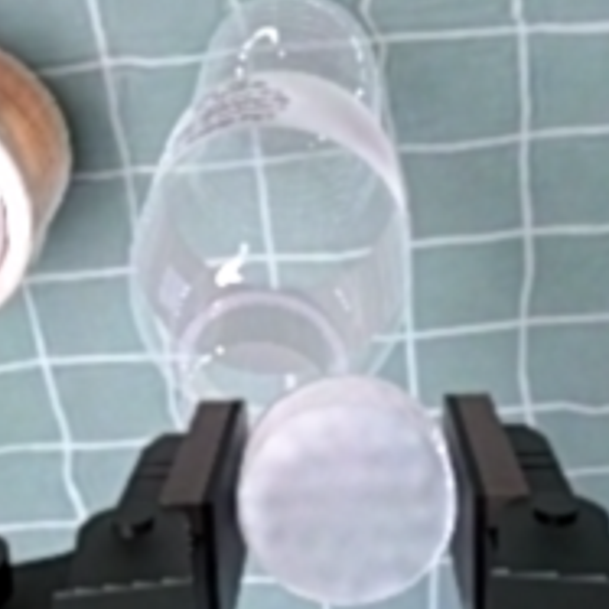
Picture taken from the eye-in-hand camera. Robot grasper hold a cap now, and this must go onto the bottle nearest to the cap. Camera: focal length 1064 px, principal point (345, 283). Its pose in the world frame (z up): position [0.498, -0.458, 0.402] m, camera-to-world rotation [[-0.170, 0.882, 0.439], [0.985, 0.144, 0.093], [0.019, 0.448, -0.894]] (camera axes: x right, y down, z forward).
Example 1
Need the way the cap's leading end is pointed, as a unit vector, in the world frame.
[0.22, 0.05, -0.97]
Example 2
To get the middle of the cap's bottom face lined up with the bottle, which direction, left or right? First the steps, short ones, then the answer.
Leading end at (345, 469), bottle at (257, 409)
Gap along the axis ≈ 22.4 mm
Pushed straight on, it lands at (343, 388)
Its miss has a component of 84.4 px right
Scale that way ≈ 5.94 px/mm
Offset = 84.4 / 5.94 = 14.2 mm
Answer: Left
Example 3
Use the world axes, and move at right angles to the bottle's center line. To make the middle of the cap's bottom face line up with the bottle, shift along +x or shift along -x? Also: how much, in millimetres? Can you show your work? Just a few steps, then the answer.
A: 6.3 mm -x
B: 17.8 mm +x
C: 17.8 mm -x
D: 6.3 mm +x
Move right ≈ -14.2 mm, along [-0.12, 0.99, 0.00]
Move to the far side ≈ 4.6 mm, along [0.99, 0.12, 0.00]
x: -14.2 × -0.12 + 4.6 × 0.99 = 6.3 mm
Answer: D
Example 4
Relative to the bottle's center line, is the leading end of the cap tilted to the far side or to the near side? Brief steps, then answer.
Leading end at (345, 469)
10 mm back along its center line: (346, 498)
If it were straight, that would be at (347, 512)
The difference has a component of 12.9 px to the near side
At about 5.72 px/mm, that's 12.9 / 5.72 = 2.3 mm
Its tail end leans asin(2.3 / 10) = 13° that way, so its leading end points to the far side
Answer: Far side
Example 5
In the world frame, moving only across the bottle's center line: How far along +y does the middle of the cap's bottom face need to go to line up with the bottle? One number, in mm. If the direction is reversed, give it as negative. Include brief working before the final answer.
Move right ≈ -14.2 mm, along [-0.12, 0.99, 0.00]
Move to the far side ≈ 4.6 mm, along [0.99, 0.12, 0.00]
y: -14.2 × 0.99 + 4.6 × 0.12 = -13.5 mm
Answer: -13.5
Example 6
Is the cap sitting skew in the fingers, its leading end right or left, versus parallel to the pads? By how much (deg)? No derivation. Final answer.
Left, 1 degree
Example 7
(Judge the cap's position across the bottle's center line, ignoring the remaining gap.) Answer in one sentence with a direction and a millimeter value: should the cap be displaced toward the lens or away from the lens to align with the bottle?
It should be displaced 4.6 mm away from the lens.
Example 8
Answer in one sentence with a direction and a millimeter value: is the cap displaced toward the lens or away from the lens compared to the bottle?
It is displaced 4.6 mm toward the lens.
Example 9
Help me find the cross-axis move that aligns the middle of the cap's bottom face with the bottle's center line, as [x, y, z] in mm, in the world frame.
[6.3, -13.5, 0.0]
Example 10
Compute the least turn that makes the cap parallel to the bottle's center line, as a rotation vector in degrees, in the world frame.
[-3, 13, 0]
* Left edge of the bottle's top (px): (179, 406)
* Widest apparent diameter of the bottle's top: 155 px
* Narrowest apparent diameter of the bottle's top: 129 px
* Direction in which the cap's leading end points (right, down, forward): [-0.01, -0.23, 0.97]
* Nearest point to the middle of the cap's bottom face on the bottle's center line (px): (249, 491)
